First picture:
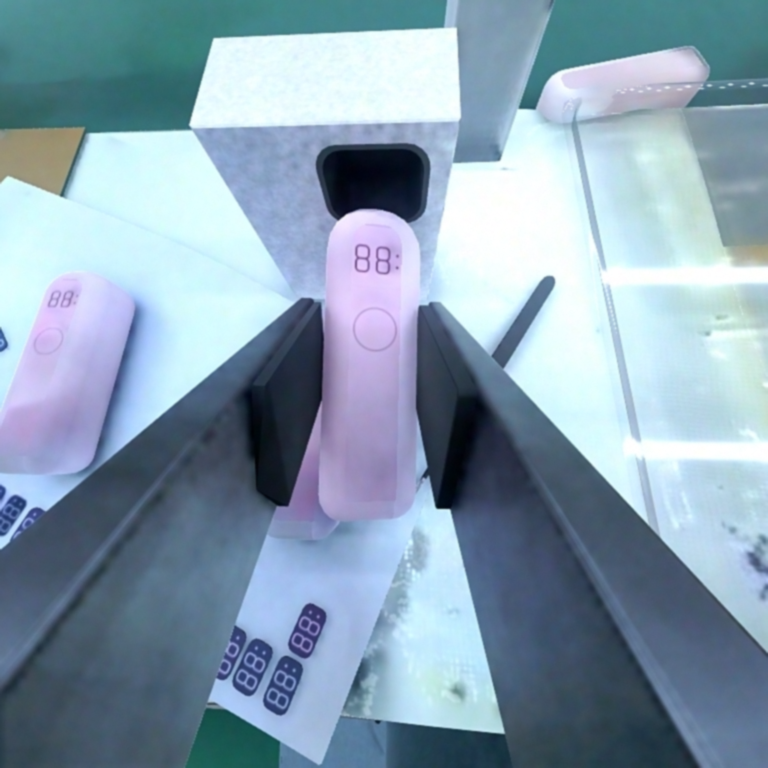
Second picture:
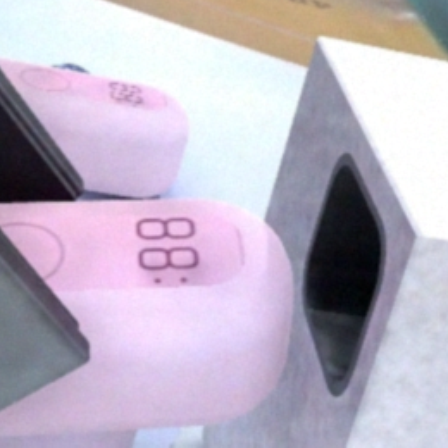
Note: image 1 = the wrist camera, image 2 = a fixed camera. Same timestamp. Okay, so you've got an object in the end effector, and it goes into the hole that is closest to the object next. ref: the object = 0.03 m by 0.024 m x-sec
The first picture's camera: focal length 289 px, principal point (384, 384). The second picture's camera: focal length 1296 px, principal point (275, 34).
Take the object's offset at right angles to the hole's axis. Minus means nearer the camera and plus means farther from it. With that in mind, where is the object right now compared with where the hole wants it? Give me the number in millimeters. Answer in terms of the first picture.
+7.7 mm
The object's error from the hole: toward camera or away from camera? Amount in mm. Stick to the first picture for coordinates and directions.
Away from camera, 7.7 mm.
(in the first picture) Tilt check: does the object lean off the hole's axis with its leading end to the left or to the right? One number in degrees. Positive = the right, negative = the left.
-1
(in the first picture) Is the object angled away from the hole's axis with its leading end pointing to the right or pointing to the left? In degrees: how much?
left, 1 degree
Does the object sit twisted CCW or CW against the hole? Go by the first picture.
It sits twisted 13° CW.
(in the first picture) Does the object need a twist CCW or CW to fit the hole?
It needs a 13° twist CCW.
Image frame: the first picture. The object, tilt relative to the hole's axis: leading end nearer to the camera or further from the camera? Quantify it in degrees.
nearer, 12 degrees
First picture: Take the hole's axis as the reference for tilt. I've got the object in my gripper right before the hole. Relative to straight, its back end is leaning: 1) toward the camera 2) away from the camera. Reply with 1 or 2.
2
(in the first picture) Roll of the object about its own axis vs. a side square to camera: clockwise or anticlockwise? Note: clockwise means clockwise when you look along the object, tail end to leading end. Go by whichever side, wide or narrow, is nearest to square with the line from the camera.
clockwise
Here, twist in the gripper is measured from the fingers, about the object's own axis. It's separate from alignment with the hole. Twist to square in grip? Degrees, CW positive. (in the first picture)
-8°
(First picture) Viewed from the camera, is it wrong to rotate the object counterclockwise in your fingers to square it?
No
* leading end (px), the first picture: (373, 223)
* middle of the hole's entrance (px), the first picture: (374, 189)
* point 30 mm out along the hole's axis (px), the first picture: (370, 270)
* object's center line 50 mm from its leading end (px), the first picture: (369, 368)
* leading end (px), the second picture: (288, 305)
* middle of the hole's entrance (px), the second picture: (340, 269)
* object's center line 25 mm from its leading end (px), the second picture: (120, 311)
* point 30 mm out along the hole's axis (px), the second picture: (142, 238)
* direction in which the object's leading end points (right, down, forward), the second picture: [0.99, -0.01, 0.16]
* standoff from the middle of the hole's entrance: 5.8 mm
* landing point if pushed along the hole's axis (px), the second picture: (325, 310)
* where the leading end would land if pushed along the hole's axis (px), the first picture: (374, 209)
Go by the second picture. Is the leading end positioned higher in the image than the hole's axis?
no
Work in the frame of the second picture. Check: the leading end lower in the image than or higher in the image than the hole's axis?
lower
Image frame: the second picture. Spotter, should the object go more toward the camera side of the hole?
Yes
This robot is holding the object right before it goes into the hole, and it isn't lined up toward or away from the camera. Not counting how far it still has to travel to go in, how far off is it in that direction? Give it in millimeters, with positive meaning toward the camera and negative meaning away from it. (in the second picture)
-4.4 mm
